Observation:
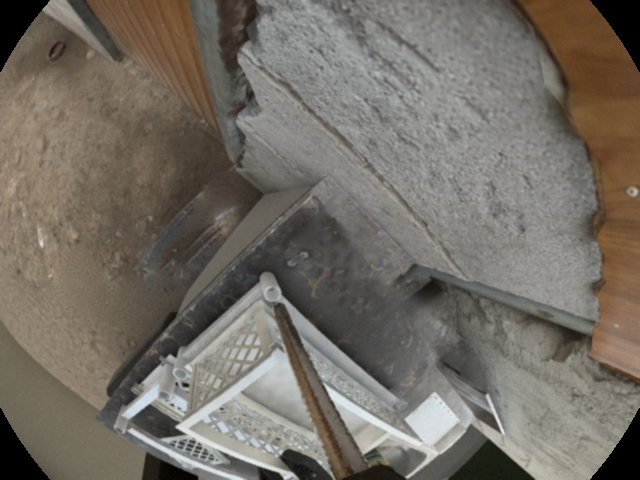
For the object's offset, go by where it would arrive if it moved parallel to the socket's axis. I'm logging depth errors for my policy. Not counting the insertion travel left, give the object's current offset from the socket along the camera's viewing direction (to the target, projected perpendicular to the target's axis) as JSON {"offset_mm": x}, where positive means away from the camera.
{"offset_mm": 6.5}

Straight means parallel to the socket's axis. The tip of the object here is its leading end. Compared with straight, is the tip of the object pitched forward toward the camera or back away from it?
The tip is pitched back away from the camera.

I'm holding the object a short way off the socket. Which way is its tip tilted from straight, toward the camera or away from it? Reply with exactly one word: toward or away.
away
